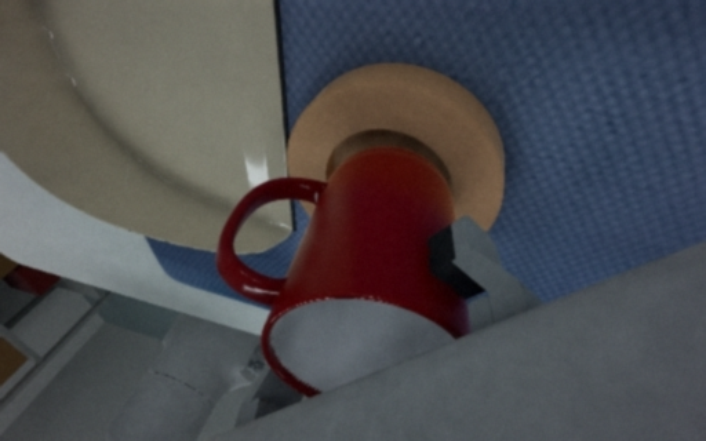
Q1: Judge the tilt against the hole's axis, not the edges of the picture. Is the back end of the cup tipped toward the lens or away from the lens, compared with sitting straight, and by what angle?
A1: Toward the lens, 6°
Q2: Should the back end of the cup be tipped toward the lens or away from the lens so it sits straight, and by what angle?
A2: Away from the lens, 6°
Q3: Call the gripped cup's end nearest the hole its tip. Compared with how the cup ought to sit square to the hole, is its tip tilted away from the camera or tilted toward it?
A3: Away from the camera
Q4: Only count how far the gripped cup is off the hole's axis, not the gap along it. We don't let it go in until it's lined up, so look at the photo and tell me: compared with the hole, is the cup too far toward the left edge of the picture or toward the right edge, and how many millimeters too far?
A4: Toward the right edge, 2.6 mm
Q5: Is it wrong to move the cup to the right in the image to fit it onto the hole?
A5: Yes
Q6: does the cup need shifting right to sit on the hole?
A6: no
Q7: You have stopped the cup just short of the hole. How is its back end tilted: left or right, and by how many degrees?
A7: Right, 8°
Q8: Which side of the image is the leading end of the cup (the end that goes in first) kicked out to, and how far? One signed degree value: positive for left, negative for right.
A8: 8°
